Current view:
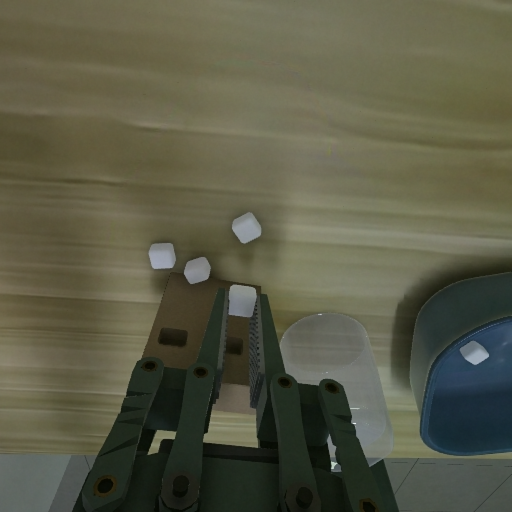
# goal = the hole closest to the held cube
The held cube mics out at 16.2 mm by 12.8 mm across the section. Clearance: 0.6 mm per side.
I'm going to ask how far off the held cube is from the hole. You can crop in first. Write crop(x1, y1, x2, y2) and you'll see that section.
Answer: crop(170, 270, 280, 380)
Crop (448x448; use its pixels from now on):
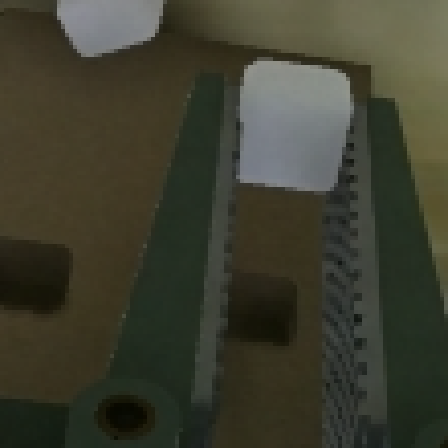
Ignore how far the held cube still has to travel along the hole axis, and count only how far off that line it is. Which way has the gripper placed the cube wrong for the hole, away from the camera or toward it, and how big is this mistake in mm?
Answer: Away from the camera, 7.0 mm.
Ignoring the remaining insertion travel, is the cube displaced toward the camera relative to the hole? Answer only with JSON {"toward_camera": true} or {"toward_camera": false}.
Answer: {"toward_camera": false}
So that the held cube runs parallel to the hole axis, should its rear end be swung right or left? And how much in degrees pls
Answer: right, 3°
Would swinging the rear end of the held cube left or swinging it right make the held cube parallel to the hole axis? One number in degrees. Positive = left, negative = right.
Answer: -3
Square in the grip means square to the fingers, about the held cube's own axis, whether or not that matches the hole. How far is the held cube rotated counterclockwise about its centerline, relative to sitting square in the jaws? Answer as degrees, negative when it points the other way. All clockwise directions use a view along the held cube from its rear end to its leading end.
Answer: 0
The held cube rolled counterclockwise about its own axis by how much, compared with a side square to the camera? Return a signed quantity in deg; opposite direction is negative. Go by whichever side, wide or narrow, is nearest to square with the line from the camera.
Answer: 5
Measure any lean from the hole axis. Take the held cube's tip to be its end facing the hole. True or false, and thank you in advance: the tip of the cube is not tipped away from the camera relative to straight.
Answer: True
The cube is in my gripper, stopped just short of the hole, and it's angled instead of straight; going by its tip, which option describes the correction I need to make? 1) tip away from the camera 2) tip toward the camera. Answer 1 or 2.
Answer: 1
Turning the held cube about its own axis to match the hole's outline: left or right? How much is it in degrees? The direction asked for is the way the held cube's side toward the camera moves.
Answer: right, 1°
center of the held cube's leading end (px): (282, 171)
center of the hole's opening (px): (243, 304)
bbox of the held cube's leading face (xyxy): [229, 142, 334, 201]
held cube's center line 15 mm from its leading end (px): (298, 86)
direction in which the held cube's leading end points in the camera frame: [-0.18, 0.90, 0.39]
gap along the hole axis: 22.5 mm
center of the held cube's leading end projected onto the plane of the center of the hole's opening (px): (257, 273)
